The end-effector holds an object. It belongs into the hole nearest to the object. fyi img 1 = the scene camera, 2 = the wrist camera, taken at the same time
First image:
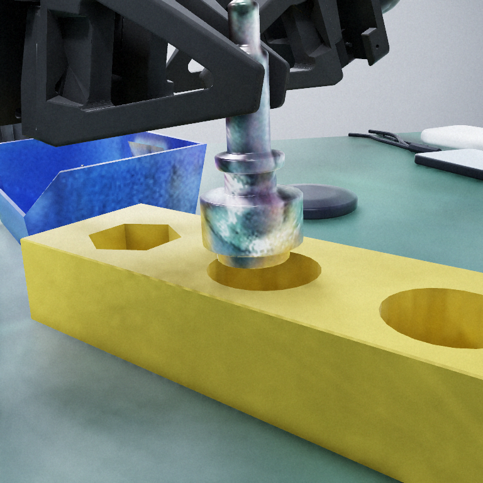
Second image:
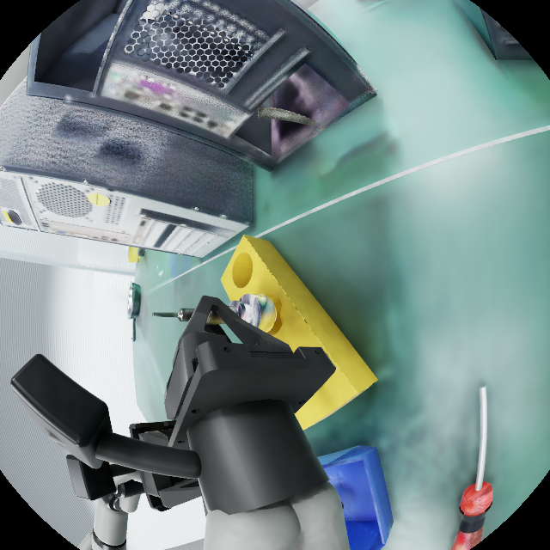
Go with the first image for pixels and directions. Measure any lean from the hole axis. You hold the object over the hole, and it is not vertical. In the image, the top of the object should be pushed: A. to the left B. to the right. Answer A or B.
B

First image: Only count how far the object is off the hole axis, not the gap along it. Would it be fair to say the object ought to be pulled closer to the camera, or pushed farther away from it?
pushed

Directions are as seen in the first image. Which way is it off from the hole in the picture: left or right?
Left

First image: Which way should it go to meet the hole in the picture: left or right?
Right

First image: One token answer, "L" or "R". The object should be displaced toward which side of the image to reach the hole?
R
